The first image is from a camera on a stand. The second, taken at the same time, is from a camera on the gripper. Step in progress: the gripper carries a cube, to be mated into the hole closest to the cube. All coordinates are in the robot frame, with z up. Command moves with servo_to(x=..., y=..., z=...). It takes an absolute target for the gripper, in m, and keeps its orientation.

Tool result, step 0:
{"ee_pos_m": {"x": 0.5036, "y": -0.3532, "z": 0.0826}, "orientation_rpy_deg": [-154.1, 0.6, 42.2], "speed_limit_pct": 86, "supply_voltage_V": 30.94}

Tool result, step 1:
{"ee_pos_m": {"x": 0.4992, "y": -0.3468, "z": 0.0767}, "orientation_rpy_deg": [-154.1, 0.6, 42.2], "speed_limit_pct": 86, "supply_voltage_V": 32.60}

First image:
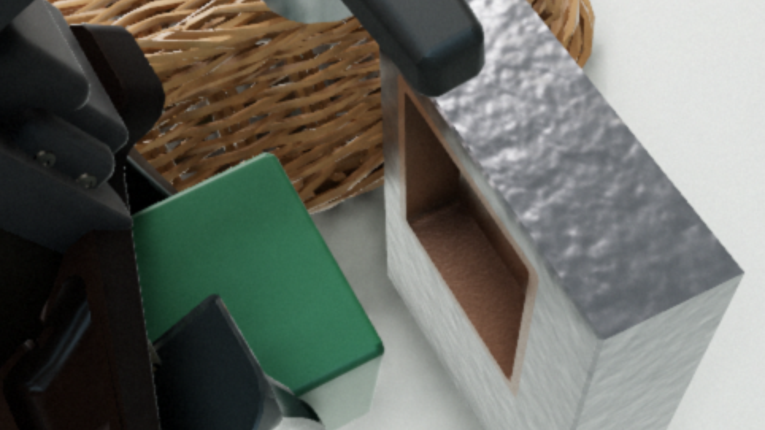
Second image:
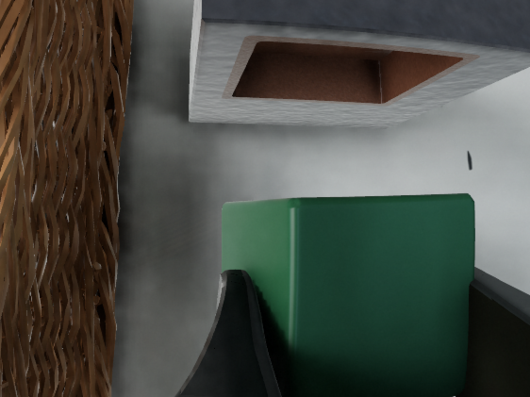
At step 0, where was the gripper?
{"x": 0.5036, "y": -0.3532, "z": 0.0826}
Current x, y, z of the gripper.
{"x": 0.4992, "y": -0.3468, "z": 0.0767}
